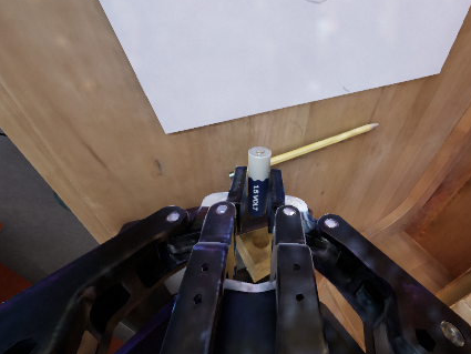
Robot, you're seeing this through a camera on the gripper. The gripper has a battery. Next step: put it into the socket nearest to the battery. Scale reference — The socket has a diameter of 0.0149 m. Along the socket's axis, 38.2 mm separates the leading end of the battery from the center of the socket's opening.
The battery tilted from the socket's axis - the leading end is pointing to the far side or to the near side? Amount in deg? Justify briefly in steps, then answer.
If it were straight, the battery would be seen about 43° from end-on
It's seen about 46° from end-on
Its rear end leans 46 - 43 = 3° to the far side, so its leading end points to the near side
So: near side, 3°
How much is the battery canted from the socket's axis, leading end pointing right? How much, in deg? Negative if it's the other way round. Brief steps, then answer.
Leading end at [256, 210]
50 mm back along its center line: [260, 150]
If it were straight, that would be at [259, 152]
The difference has a component of 0.3 px right
At about 1.67 px/mm, that's 0.3 / 1.67 = 0.2 mm
Its rear end leans asin(0.2 / 50) = 0° that way
So: 0
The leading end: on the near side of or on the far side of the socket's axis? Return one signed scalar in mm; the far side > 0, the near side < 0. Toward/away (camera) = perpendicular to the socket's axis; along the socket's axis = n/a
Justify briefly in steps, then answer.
Leading end at [256, 210], socket at [261, 240]
Gap along the axis ≈ 38.2 mm
Pushed straight in, it lands at [255, 240]
Its miss has a component of 0.5 px to the far side
Scale that way ≈ 0.98 px/mm
Offset = 0.5 / 0.98 = 0.5 mm
So: +0.5
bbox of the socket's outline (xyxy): [252, 233, 269, 248]
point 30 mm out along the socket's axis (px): [263, 218]
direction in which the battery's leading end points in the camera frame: [-0.11, 0.81, 0.57]
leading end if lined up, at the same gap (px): [263, 210]
